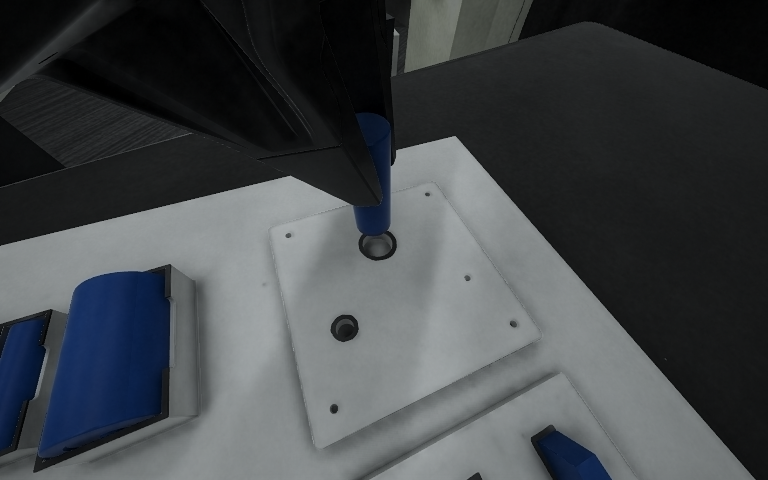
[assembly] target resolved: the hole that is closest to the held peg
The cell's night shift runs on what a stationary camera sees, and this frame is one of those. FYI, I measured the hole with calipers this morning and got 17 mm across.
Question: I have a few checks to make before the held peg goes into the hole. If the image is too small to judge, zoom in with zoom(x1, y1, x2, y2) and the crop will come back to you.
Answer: zoom(240, 110, 480, 350)
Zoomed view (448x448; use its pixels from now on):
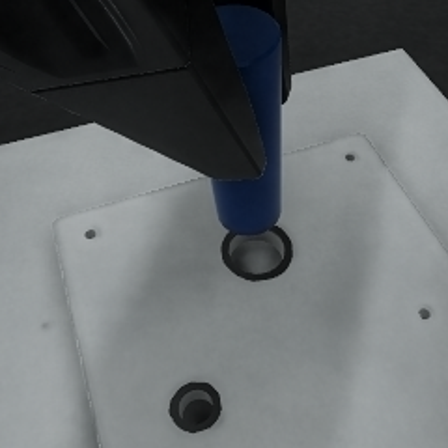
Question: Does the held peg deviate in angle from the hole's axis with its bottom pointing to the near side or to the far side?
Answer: Far side
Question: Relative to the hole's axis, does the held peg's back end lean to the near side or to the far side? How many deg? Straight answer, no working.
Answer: Near side, 1.6°
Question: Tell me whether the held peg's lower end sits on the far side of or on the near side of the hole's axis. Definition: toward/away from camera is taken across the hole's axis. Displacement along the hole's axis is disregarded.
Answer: Near side
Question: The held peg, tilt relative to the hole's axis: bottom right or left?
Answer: Right
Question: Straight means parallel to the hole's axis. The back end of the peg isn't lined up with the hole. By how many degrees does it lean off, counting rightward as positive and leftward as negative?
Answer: -4.1°
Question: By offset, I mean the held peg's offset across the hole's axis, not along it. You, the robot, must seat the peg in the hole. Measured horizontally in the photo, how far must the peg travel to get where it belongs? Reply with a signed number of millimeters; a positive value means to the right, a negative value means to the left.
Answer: +2.4 mm
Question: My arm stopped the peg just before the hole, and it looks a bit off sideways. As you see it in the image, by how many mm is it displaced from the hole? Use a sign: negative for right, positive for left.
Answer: +2.4 mm
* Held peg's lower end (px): [249, 210]
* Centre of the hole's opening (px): [256, 249]
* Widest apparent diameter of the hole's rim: 56 px
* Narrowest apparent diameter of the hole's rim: 47 px
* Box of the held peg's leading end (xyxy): [217, 184, 281, 237]
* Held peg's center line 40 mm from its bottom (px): [235, 82]
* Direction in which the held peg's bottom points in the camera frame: [0.03, 0.51, 0.86]
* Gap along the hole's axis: 28.4 mm
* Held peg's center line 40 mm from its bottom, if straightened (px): [251, 78]
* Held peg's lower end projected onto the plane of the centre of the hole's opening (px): [248, 266]
